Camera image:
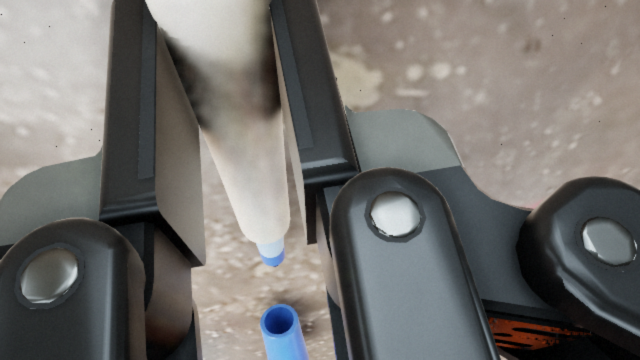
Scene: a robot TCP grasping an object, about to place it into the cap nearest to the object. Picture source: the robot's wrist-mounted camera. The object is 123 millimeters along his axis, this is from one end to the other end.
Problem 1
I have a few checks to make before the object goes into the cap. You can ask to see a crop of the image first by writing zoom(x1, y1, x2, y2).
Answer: zoom(180, 150, 390, 360)
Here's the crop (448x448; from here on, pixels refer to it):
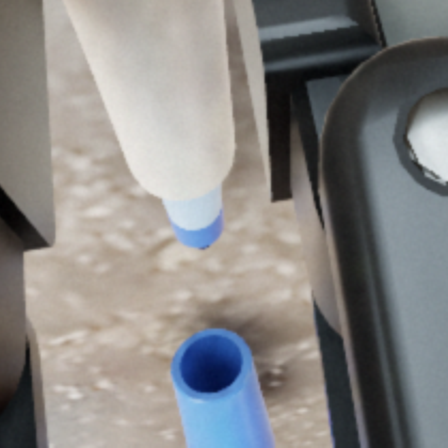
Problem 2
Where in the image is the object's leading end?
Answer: (203, 244)
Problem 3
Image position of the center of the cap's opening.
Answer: (211, 363)
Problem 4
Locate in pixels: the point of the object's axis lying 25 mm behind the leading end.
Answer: (184, 163)
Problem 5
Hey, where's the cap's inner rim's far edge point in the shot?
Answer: (205, 336)
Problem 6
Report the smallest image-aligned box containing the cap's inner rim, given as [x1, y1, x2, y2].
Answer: [180, 335, 242, 393]
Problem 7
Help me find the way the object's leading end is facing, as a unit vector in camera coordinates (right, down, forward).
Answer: [0.01, 0.59, 0.80]
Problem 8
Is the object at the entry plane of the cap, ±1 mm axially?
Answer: no
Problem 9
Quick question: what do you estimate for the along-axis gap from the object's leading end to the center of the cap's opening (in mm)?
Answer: 33.9
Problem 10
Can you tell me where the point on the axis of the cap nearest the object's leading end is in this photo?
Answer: (182, 249)
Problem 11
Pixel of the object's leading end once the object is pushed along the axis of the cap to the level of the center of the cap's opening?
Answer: (229, 358)
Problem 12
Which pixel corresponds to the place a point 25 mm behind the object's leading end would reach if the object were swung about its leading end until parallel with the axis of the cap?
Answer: (178, 131)
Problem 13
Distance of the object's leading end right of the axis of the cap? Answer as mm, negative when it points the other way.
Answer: 3.3
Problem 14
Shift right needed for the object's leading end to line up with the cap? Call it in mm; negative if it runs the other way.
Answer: -3.3
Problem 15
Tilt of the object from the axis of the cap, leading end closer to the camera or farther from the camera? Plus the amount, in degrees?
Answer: 13 degrees farther
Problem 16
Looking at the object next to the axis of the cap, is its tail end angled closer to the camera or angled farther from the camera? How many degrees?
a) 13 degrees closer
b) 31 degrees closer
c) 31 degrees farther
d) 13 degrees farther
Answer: a
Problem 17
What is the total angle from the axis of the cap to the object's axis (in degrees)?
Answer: 13
